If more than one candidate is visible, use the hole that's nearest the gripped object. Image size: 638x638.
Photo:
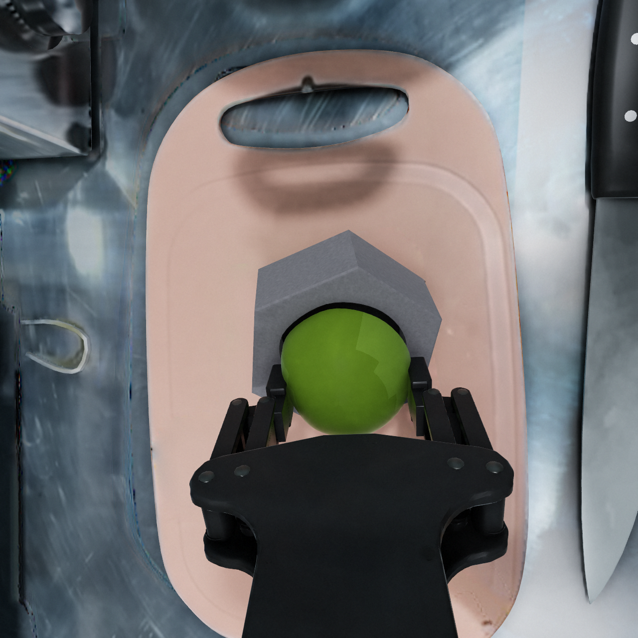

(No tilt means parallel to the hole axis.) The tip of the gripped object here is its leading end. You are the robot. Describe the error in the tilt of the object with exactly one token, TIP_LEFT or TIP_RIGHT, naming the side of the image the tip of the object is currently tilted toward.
TIP_RIGHT
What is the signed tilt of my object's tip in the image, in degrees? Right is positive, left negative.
8°
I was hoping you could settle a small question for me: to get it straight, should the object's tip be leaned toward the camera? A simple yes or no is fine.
Yes
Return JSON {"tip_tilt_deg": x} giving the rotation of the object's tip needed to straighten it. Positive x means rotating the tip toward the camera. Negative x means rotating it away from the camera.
{"tip_tilt_deg": 8}
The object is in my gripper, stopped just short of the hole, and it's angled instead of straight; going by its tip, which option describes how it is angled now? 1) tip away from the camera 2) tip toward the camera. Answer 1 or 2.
1
